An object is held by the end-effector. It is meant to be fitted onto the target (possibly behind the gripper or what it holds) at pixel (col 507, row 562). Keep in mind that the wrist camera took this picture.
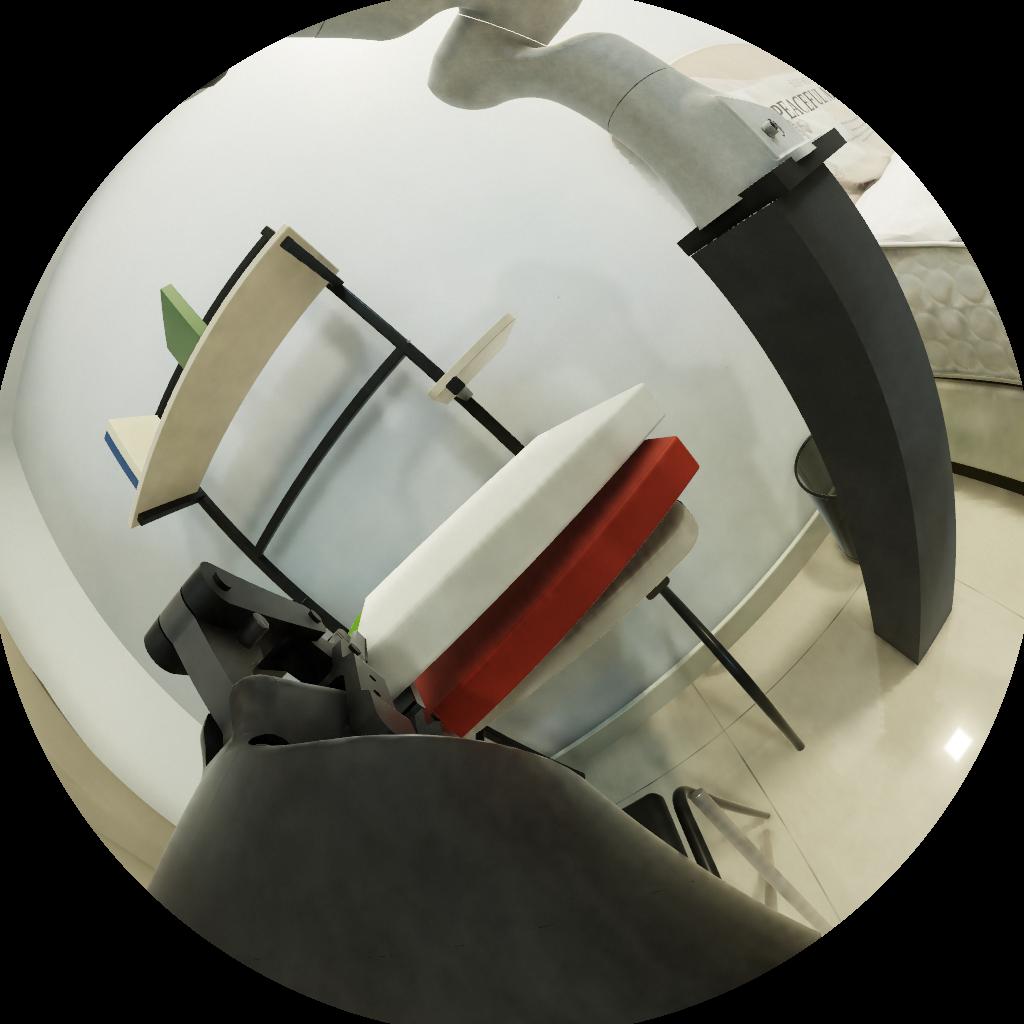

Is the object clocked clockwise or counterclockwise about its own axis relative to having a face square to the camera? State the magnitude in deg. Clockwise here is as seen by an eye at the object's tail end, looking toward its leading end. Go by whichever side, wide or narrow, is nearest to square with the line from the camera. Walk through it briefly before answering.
Across its leading end, its midline runs from [385, 650] to [598, 439]
Square to the camera, that would run from [387, 637] to [612, 435]
So it's rolled about 11° counterclockwise
So: 11° counterclockwise
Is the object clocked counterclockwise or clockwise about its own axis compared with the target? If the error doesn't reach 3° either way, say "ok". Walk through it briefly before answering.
Across its leading end, its midline runs from [385, 650] to [598, 439]
Matched to the target, that would run from [387, 638] to [611, 435]
So it's rolled about 11° counterclockwise
So: counterclockwise
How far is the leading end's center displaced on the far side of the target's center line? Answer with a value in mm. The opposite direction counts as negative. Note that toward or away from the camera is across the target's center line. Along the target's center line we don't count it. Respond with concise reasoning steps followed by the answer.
Leading end at [500, 537], target at [507, 562]
Gap along the axis ≈ 14.3 mm
Pushed straight on, it lands at [516, 551]
Its miss has a component of 0.1 px towards the camera
Scale that way ≈ 0.48 px/mm
Offset = 0.1 / 0.48 = 0.2 mm
So: -0.2
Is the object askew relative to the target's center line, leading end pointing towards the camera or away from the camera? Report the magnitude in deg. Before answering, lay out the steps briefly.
If it were straight, the object would be seen about 76° from end-on
It's seen about 76° from end-on
Its tail end leans 76 - 76 = 0°
So: 0°
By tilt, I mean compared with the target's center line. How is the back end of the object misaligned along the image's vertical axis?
Tilted up
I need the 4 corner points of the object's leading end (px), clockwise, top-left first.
[385, 619], [553, 455], [667, 414], [388, 707]
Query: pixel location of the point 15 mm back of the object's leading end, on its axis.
[484, 519]
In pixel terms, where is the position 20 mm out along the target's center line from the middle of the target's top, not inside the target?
[484, 542]
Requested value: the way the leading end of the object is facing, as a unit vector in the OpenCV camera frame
[0.64, 0.74, 0.21]
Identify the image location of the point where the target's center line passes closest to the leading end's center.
[490, 547]
